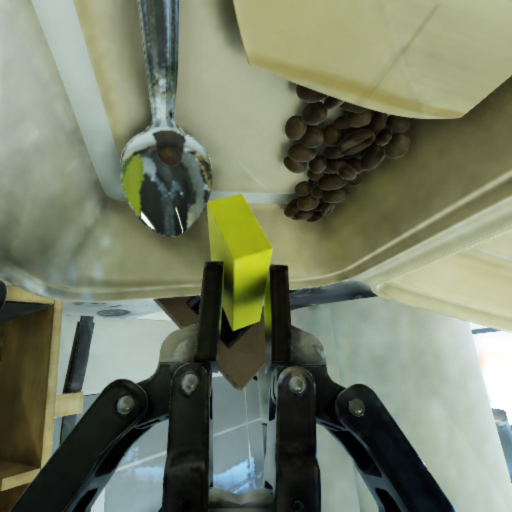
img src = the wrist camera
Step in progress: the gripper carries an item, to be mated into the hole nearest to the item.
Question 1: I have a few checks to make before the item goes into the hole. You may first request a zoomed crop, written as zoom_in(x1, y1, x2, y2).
zoom_in(160, 200, 330, 370)
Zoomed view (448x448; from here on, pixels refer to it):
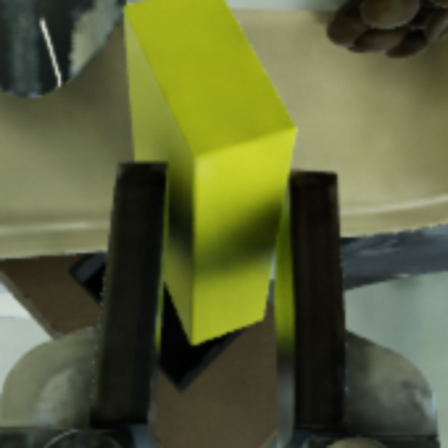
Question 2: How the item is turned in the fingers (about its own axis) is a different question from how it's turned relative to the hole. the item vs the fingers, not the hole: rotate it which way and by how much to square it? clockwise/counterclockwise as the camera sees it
clockwise, 23.1°
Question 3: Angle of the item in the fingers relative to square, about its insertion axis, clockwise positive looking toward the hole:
-23.1°
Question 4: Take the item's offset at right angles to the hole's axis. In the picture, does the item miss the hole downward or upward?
It misses upward in the picture.
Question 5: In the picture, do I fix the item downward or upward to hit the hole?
Fix it downward in the picture.
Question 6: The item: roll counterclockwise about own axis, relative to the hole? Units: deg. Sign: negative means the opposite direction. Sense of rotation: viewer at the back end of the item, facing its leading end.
-24.1
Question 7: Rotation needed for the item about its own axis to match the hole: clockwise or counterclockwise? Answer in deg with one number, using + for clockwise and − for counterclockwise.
-24.1
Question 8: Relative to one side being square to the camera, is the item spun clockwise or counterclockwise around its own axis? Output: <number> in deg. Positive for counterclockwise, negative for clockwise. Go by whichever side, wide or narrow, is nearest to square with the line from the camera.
+23.2
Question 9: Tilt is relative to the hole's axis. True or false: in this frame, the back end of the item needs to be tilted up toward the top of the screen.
False
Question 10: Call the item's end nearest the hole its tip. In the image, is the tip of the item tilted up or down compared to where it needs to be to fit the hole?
down
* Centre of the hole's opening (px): [158, 298]
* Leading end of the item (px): [199, 267]
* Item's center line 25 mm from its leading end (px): [202, 196]
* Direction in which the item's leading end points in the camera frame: [-0.07, 0.58, 0.81]
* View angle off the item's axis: 27.9°
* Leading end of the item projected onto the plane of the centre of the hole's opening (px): [181, 292]
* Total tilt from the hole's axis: 18.3°
